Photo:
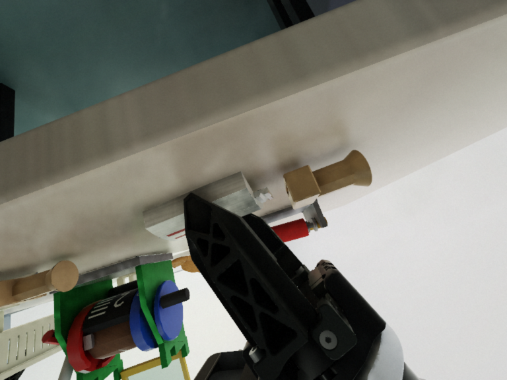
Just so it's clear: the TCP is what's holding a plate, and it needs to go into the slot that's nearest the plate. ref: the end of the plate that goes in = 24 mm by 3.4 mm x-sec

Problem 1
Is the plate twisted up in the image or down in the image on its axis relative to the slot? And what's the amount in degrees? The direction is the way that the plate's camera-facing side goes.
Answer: 1 degree down
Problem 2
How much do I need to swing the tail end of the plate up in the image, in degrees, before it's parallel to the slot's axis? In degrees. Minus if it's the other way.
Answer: 1
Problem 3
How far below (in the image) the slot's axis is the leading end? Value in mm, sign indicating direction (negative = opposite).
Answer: -1.9
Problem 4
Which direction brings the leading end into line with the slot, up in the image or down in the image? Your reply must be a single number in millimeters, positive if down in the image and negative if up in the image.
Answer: 1.9
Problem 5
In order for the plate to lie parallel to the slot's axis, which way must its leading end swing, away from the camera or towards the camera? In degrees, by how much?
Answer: 1 degree away
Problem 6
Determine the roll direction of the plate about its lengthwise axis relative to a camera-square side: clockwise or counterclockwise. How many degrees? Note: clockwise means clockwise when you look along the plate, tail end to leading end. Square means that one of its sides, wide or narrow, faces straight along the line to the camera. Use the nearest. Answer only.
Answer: 12 degrees counterclockwise
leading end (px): x=270, y=193
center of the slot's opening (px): x=287, y=190
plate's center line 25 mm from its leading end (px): x=233, y=207
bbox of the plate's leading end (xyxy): [266, 186, 273, 198]
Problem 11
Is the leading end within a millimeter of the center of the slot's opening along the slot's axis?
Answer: no
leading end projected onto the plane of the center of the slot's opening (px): x=286, y=187
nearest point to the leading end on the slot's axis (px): x=271, y=196
